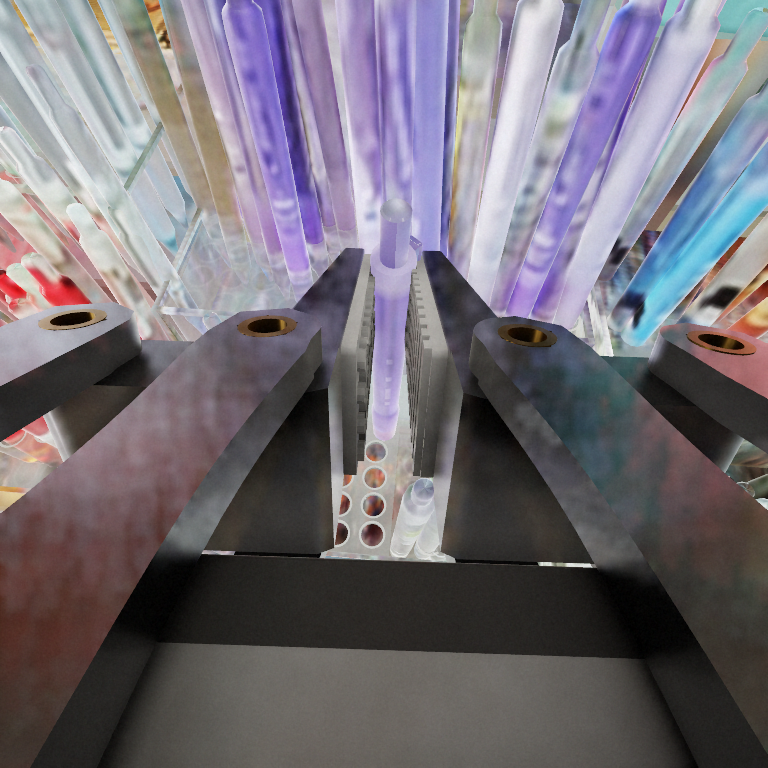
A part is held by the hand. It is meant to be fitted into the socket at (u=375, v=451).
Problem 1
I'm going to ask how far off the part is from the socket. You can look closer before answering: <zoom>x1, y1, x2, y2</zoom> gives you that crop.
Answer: <zoom>330, 400, 430, 500</zoom>
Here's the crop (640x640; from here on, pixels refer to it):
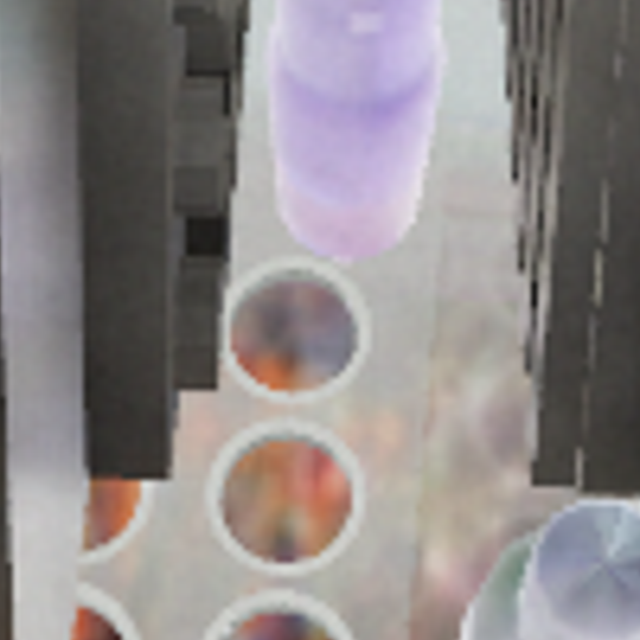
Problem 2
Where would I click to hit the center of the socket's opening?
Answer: [293, 329]
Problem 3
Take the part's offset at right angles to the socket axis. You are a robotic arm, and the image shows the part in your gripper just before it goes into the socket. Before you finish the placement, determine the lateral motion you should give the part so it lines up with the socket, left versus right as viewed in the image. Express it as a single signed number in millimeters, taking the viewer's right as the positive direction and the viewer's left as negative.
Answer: -4.1 mm
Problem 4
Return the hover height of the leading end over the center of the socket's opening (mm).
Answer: 30.9
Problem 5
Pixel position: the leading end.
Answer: [344, 255]
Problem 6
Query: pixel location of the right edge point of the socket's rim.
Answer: [359, 330]
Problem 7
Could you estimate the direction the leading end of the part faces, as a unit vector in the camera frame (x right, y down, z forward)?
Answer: [-0.02, 0.41, 0.91]
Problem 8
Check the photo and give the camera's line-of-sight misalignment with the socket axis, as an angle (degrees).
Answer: 19
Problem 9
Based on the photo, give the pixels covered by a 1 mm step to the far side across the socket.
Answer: 10.8
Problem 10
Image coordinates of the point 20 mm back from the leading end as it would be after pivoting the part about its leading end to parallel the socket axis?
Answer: [348, 154]
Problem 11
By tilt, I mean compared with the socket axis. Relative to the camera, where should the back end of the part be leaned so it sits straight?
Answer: Away from the camera
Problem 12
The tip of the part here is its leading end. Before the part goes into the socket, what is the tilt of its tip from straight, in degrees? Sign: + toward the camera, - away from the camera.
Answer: -4°
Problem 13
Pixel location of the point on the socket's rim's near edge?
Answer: [292, 392]
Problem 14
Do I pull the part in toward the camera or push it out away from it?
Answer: Push it out away from the camera, 4.8 mm.
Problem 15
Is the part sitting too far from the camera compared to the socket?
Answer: No
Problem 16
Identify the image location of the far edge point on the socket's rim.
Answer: [294, 267]
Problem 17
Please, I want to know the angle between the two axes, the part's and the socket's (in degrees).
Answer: 4
